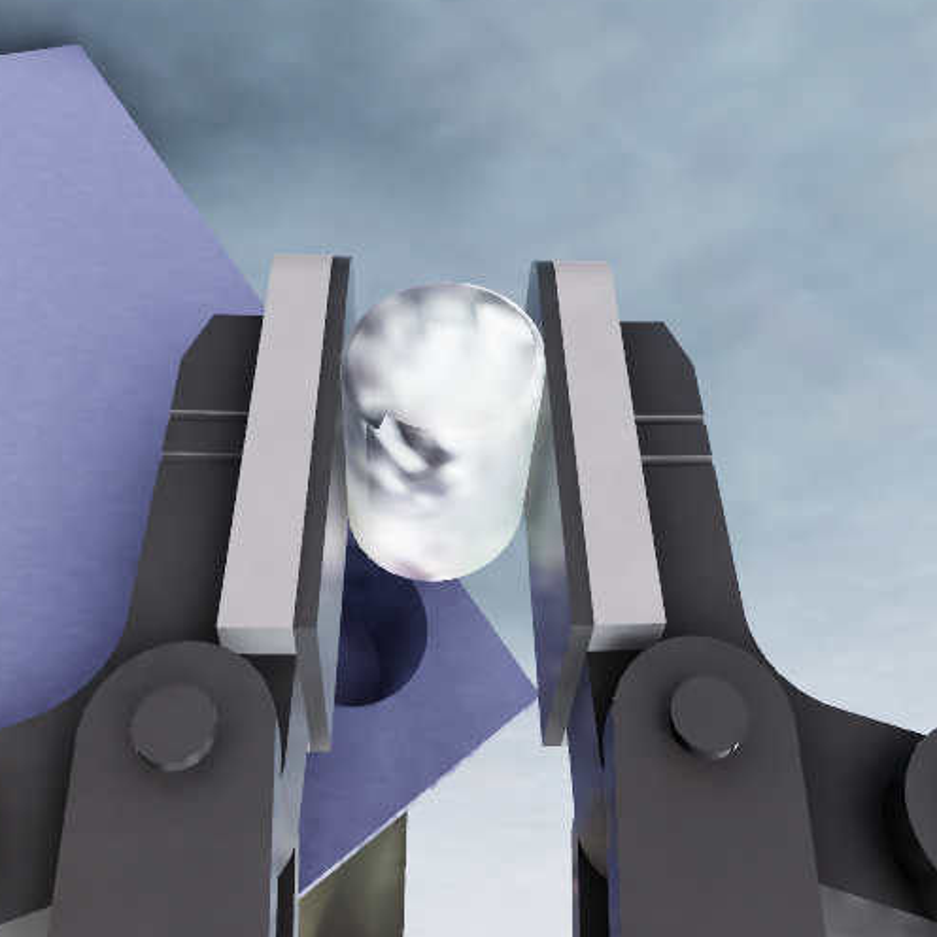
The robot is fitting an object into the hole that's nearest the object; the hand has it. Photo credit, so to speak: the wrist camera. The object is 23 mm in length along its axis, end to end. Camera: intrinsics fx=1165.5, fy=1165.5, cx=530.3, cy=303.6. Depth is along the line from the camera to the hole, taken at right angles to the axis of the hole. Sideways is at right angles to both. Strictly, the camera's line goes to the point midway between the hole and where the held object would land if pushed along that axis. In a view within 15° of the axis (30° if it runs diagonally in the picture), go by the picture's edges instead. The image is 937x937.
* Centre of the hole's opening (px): (349,622)
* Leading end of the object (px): (436,503)
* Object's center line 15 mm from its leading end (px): (442,412)
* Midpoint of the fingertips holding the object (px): (440,379)
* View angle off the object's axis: 31°
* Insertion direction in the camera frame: [-0.47, 0.57, 0.67]
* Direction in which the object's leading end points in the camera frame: [-0.10, 0.65, 0.75]
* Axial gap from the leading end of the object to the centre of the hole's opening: 22.1 mm
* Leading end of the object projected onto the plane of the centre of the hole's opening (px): (351,597)
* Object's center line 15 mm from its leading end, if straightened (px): (508,424)

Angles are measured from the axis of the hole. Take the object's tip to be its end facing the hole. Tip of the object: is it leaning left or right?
Right.

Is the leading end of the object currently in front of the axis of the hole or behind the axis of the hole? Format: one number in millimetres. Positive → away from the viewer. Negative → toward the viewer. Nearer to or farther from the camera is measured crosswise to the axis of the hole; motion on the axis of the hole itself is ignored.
2.3

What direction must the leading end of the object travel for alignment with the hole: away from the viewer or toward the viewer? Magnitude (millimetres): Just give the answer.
2.3 mm toward
